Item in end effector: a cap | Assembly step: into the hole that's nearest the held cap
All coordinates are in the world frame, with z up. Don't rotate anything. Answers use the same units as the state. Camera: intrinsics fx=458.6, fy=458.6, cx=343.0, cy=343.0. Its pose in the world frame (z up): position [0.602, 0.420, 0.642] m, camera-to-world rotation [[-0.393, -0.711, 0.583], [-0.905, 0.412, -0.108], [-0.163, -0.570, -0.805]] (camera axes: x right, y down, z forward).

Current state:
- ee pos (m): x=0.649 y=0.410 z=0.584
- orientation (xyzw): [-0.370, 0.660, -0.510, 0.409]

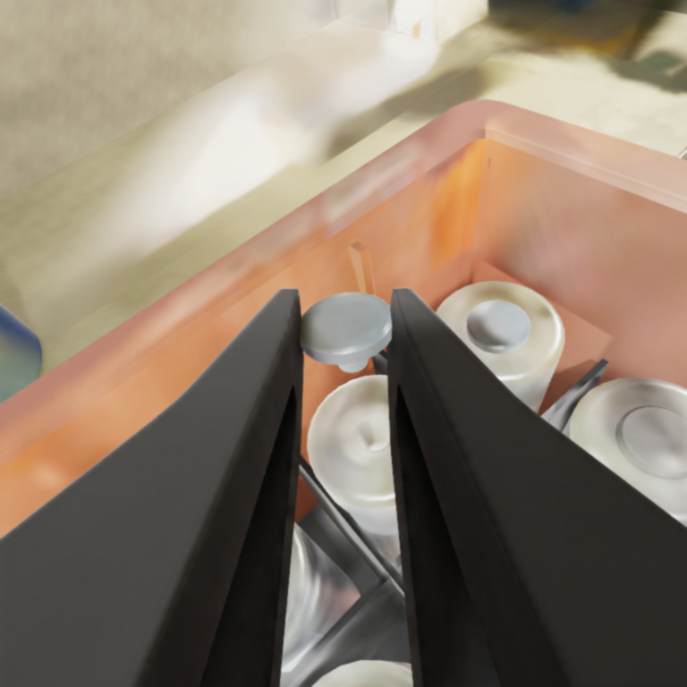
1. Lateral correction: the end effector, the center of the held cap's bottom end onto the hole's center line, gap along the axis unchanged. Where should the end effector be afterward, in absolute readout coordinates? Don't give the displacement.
x=0.651 y=0.409 z=0.584
